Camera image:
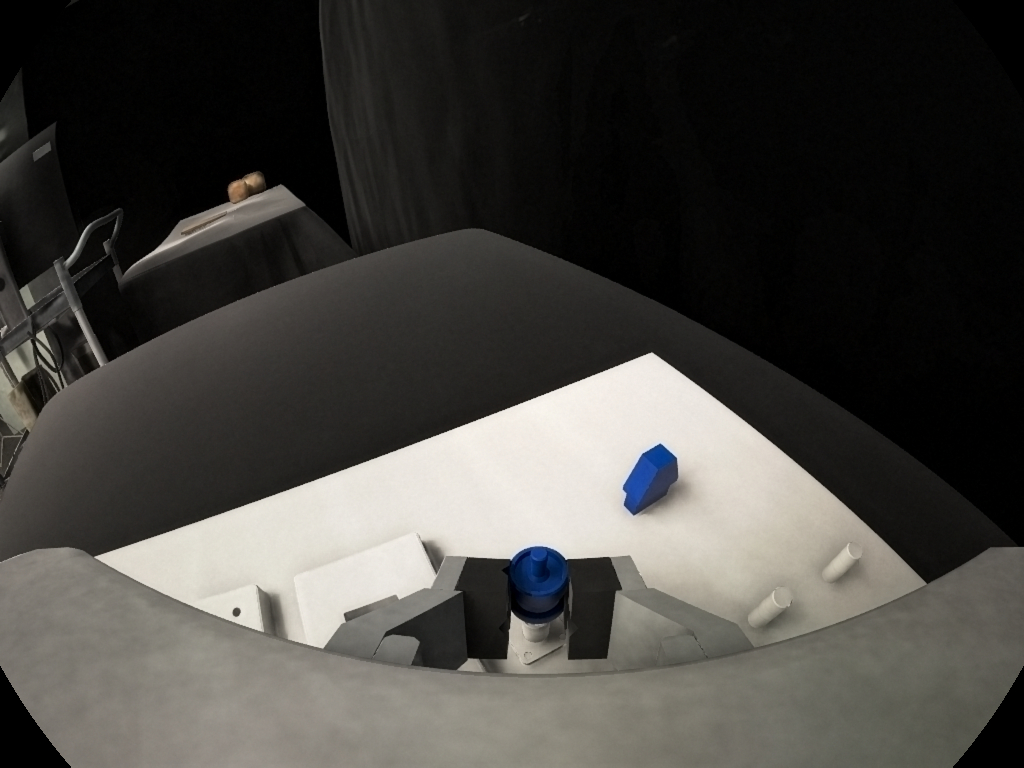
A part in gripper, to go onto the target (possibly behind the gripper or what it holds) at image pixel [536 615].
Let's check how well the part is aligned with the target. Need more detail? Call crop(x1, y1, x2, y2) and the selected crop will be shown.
crop(460, 540, 600, 680)
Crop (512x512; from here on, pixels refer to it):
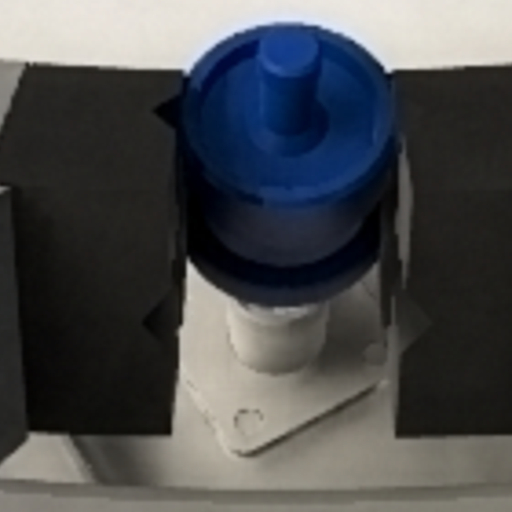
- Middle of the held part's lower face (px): [283, 215]
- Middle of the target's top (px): [278, 276]
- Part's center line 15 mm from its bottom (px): [288, 106]
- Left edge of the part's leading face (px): [175, 212]
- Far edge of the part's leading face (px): [285, 125]
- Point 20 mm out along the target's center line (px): [280, 180]
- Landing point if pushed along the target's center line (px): [280, 296]
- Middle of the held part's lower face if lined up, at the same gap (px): [280, 192]
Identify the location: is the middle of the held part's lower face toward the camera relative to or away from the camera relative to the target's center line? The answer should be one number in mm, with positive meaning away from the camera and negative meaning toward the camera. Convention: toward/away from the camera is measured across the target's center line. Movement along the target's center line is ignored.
-1.7
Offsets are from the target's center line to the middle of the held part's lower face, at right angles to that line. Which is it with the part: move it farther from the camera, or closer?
Move it farther from the camera, 1.7 mm.
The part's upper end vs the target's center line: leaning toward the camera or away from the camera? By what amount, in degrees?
Away, 5°
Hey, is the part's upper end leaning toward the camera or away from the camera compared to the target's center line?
Away
